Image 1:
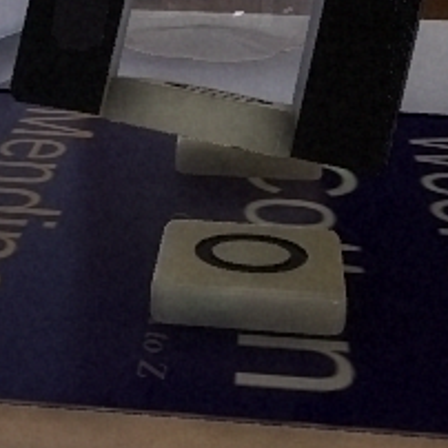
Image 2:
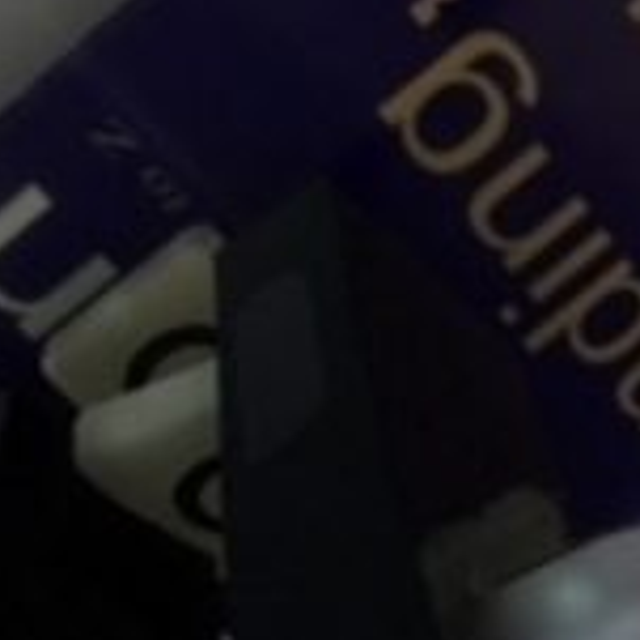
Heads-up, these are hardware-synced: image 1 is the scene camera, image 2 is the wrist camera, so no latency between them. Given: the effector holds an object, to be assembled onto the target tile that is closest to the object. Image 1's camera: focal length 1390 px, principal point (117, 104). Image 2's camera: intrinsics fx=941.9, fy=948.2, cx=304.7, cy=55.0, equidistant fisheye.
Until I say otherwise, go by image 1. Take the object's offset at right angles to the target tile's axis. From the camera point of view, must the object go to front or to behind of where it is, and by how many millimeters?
To front, 1 mm
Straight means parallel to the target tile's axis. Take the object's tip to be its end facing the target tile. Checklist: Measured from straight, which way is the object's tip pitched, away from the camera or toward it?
The tip is pitched 12.7° toward the camera.
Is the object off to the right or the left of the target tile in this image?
The left
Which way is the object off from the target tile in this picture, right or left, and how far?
Left, 5 mm
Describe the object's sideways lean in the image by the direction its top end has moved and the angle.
Right, 8.1°
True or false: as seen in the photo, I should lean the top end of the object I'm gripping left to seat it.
True
